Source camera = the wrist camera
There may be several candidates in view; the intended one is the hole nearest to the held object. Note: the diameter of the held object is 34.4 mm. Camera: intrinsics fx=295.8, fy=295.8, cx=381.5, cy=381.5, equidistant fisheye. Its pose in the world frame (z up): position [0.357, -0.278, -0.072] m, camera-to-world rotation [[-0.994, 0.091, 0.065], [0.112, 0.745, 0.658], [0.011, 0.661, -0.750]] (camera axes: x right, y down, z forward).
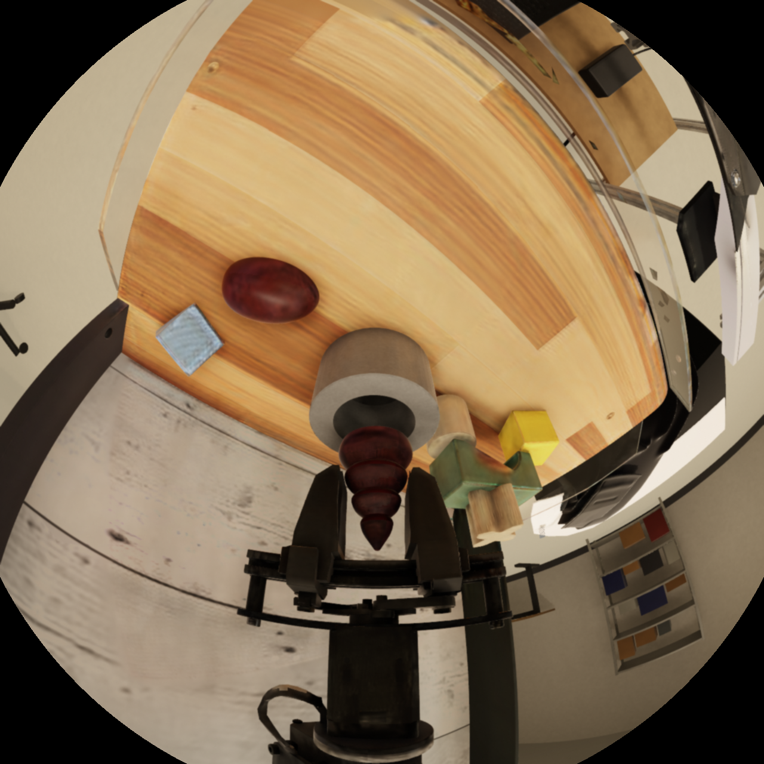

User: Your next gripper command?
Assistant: Tilt the held object's rear end 4 deg closer to the camera, pivoting on its leading end. Move the held object 7 mm closer to the camera. Then guide it straight in.

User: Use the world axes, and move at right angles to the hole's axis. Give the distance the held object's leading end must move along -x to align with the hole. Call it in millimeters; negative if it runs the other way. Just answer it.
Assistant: 0

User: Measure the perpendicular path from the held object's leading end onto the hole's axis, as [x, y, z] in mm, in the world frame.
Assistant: [-0.3, -7.3, 0.0]

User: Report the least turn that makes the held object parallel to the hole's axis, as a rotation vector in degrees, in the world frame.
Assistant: [4, 0, 0]

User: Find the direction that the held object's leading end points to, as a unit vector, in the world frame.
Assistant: [0.01, -0.07, -1.00]
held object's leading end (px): [375, 441]
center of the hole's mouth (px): [374, 424]
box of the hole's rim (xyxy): [333, 395, 415, 448]
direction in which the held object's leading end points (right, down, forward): [-0.02, -0.71, 0.70]
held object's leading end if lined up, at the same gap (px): [374, 432]
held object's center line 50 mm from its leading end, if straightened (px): [375, 542]
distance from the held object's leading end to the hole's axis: 7 mm
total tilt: 4 deg
